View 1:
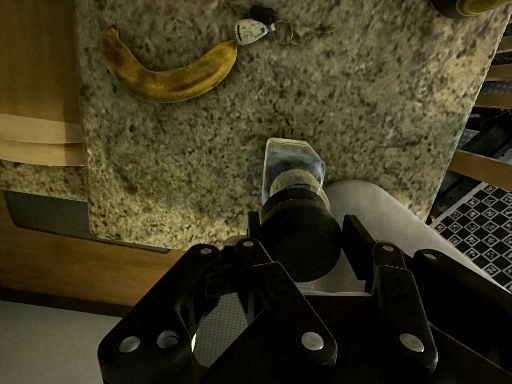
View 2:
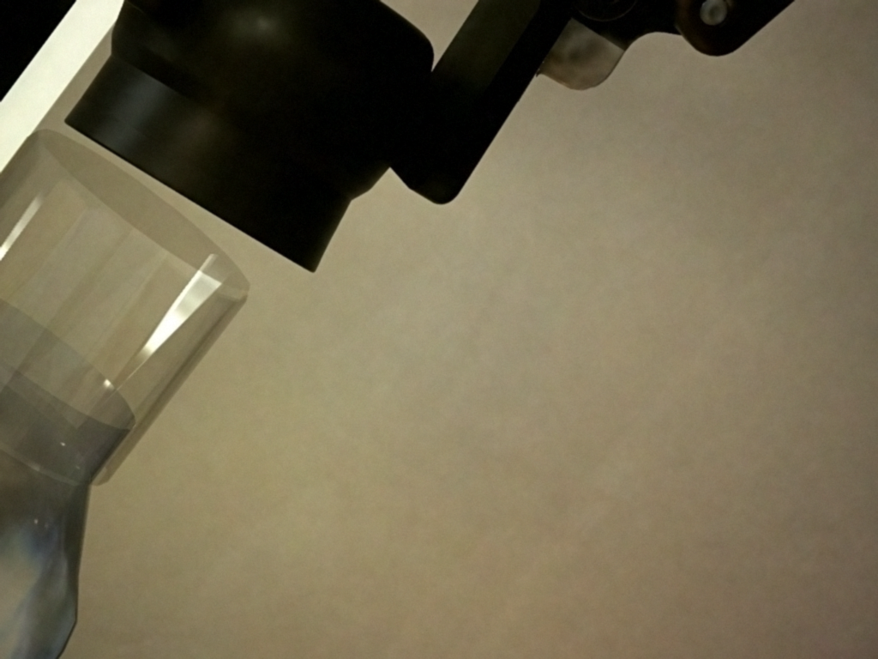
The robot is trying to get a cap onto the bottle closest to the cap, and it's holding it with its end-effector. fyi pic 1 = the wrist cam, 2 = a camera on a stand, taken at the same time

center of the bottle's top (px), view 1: [300, 212]
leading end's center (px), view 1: [293, 216]
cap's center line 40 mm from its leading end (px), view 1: [302, 255]
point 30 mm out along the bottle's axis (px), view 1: [306, 232]
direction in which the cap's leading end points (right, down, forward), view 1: [-0.01, -0.49, 0.87]
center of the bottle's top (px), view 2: [144, 208]
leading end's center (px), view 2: [189, 198]
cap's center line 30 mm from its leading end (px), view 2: [284, 41]
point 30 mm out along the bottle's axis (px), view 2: [255, 62]
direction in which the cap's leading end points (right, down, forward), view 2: [-0.52, 0.86, 0.00]
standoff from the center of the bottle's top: 5.4 mm
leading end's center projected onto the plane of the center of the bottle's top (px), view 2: [169, 224]
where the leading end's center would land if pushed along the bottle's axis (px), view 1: [293, 213]

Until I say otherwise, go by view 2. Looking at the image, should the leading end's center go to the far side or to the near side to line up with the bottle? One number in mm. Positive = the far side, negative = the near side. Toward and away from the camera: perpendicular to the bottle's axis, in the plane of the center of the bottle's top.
-2.8

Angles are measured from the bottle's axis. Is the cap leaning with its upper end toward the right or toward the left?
Its upper end is leaning toward the left.

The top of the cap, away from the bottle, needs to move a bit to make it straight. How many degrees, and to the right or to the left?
6.0° to the right

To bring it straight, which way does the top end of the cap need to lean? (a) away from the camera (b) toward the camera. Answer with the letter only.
b

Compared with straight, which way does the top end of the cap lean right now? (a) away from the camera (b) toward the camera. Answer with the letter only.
a

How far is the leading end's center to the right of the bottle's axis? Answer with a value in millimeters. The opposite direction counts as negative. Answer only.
4.7

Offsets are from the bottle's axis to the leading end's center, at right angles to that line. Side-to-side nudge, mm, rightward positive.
-4.7 mm
